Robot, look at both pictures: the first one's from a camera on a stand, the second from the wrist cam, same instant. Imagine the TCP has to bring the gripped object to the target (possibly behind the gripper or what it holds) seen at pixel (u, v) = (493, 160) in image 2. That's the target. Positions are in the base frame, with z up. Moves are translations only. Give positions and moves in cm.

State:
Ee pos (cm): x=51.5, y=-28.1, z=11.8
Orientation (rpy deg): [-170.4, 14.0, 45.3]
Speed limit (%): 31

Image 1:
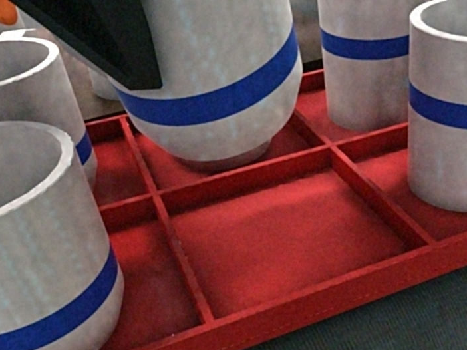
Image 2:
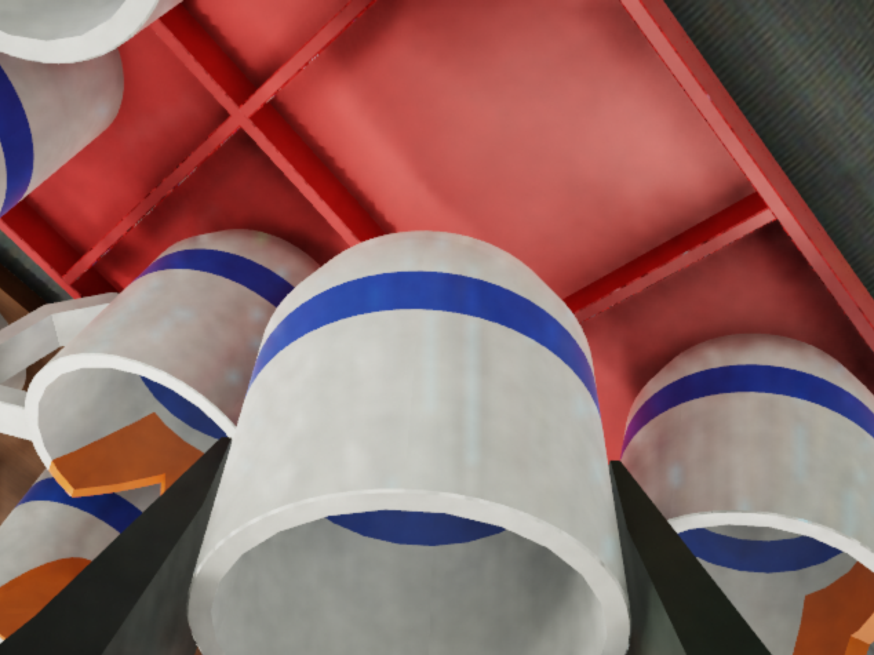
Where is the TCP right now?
x=51.5, y=-28.1, z=11.8
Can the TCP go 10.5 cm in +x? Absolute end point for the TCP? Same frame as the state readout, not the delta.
x=62.0, y=-28.1, z=11.8
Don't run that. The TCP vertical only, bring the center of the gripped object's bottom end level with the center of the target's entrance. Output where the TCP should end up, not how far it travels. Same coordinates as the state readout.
x=51.5, y=-28.1, z=7.9
